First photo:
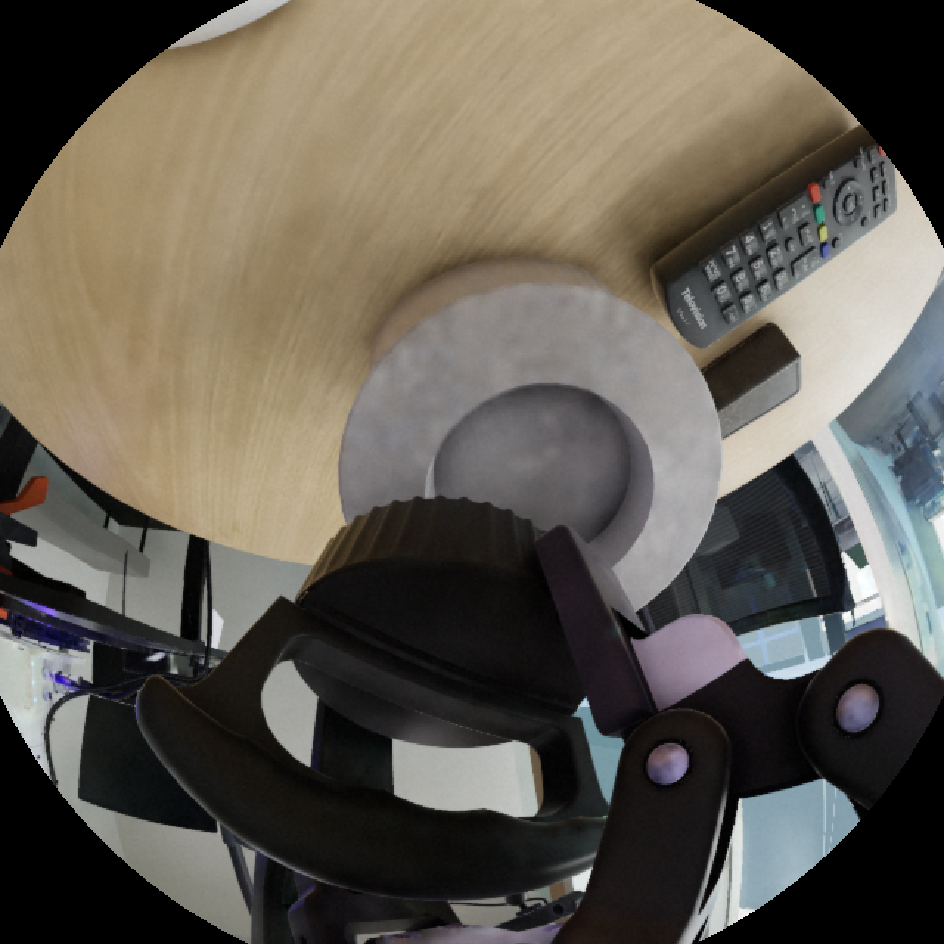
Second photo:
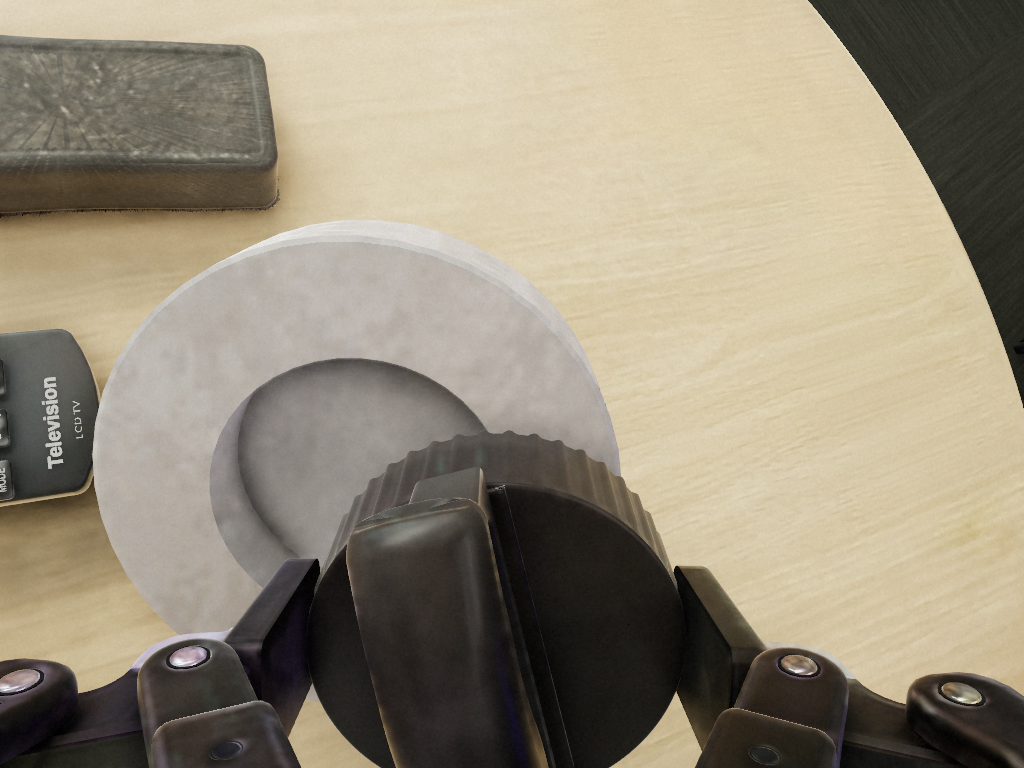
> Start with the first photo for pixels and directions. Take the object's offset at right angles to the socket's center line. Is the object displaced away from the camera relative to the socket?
Yes

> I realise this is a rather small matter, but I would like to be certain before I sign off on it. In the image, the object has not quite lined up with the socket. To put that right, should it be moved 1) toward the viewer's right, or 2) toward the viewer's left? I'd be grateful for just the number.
1

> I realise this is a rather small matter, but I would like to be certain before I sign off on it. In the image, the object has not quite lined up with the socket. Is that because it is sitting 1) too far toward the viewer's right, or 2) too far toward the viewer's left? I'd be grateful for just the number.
2
